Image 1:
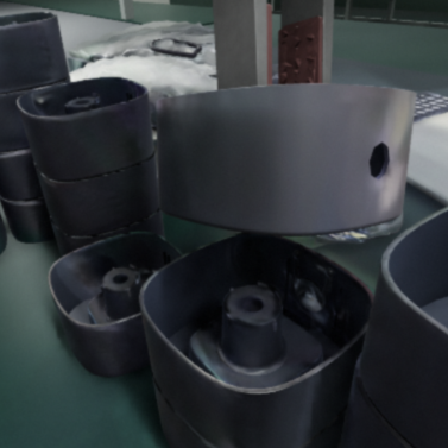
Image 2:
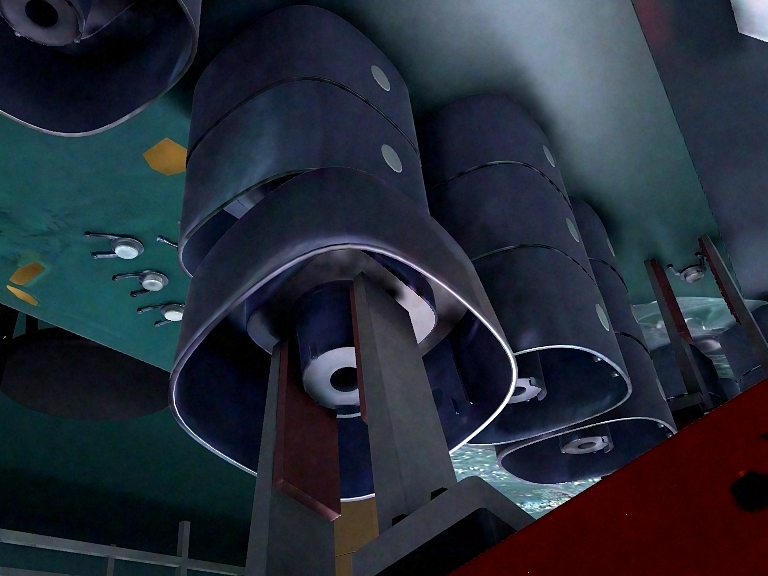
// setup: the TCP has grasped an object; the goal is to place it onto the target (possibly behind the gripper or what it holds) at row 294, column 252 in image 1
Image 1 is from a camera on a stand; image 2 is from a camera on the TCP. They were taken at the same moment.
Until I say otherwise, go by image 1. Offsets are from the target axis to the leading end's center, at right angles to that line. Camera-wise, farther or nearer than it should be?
Farther

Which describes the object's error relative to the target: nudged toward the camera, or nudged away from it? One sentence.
It's nudged away from the camera.

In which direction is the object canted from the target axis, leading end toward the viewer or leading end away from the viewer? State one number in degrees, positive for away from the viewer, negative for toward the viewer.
-21

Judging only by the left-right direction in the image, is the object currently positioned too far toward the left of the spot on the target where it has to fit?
No
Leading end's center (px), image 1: [274, 211]
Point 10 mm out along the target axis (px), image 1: [253, 275]
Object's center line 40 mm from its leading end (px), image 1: [278, 105]
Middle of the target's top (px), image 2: [309, 259]
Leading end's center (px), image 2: [336, 297]
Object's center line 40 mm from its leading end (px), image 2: [347, 385]
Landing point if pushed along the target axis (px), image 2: [332, 227]
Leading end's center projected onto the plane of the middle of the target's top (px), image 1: [271, 268]

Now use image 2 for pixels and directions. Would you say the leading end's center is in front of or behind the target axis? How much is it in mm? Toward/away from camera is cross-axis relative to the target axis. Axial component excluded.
In front, 17.2 mm

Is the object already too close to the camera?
Yes

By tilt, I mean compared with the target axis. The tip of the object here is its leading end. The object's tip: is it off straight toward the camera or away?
Away, by 21°.

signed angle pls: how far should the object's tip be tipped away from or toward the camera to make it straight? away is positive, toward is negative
-21°
